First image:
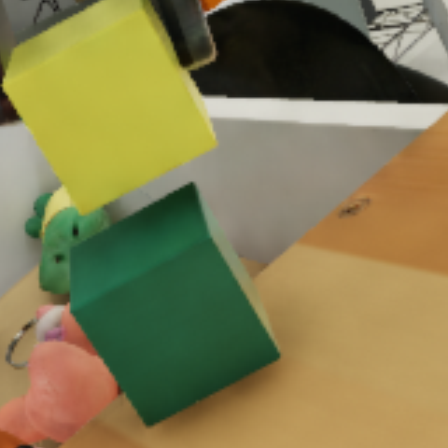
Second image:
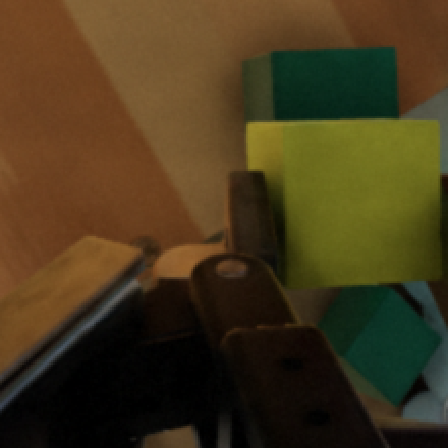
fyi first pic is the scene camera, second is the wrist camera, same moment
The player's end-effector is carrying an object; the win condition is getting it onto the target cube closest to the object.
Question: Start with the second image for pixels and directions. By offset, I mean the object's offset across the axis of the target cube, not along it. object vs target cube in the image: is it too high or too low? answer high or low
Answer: low

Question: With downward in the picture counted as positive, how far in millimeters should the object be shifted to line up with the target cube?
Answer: -16 mm

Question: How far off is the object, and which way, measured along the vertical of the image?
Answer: 16 mm toward the bottom

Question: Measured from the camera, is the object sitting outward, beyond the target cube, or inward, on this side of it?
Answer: Inward

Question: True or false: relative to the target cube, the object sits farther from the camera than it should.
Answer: False

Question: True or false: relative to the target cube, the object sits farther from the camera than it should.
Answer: False

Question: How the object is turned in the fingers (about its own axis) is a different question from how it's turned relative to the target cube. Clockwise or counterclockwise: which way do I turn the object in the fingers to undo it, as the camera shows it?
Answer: clockwise

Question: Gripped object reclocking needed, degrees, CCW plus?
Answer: -2°

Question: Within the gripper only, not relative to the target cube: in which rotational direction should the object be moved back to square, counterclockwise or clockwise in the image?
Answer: Clockwise
